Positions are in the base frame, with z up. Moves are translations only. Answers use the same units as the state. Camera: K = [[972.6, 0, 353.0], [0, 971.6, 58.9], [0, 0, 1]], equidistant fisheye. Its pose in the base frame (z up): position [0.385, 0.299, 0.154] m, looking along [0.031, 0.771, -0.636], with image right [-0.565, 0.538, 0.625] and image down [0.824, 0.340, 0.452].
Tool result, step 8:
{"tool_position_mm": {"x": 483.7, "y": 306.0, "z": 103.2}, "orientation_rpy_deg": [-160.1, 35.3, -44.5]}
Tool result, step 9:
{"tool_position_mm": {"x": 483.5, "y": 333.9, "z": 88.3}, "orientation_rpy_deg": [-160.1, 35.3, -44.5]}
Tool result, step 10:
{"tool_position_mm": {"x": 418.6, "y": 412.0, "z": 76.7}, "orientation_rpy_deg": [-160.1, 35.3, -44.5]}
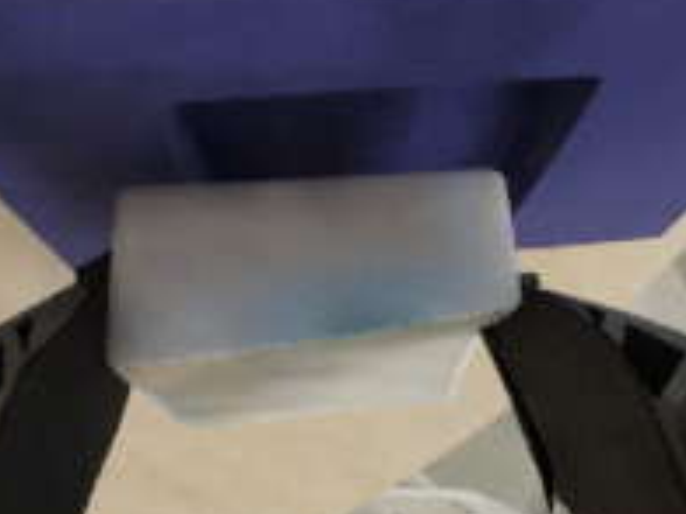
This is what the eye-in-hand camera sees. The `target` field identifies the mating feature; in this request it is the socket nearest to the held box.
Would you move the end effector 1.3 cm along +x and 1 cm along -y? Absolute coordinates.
{"x": 431.6, "y": 402.0, "z": 76.7}
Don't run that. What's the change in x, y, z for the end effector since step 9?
{"x": -64.9, "y": 78.1, "z": -11.6}
